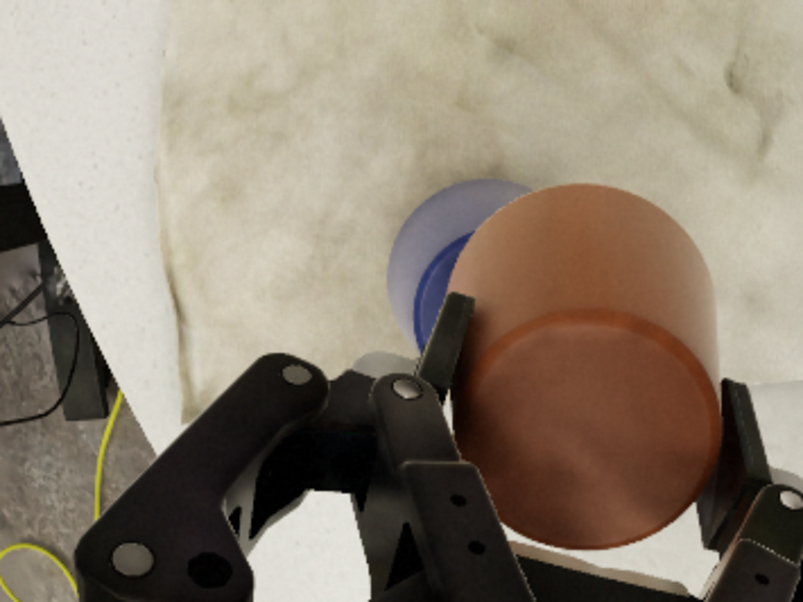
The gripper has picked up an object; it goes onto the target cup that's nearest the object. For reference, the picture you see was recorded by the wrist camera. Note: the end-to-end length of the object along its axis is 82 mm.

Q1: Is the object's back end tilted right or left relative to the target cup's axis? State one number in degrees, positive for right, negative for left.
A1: -9
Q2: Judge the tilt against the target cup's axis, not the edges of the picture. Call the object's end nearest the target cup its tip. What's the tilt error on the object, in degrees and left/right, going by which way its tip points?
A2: 9° right
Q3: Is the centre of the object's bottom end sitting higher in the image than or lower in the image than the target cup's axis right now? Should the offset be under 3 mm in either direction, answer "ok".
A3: ok
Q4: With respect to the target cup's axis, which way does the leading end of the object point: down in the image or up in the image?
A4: up
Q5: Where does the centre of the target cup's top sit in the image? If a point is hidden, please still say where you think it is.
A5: (503, 317)
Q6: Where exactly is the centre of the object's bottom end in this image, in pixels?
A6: (580, 316)
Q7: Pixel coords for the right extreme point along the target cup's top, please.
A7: (591, 313)
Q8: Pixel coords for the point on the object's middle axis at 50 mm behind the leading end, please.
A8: (584, 381)
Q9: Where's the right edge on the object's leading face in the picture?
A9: (714, 317)
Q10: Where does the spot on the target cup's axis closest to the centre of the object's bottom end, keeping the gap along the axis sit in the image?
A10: (506, 323)
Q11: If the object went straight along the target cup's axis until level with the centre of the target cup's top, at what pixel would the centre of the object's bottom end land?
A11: (575, 311)
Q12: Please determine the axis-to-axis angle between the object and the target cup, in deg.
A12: 11 deg
